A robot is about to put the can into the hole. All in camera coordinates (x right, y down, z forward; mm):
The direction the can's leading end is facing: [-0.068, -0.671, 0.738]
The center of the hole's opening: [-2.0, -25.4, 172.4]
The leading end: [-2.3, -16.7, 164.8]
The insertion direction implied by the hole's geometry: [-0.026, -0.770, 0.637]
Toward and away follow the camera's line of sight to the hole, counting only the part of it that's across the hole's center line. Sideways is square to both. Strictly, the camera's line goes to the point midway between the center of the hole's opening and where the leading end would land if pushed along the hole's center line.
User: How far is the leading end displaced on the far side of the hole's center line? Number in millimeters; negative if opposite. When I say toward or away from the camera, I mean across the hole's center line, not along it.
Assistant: -0.3
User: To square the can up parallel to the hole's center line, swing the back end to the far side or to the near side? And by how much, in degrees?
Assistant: Far side, 8°
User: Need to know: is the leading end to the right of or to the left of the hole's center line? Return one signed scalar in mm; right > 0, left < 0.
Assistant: -0.6
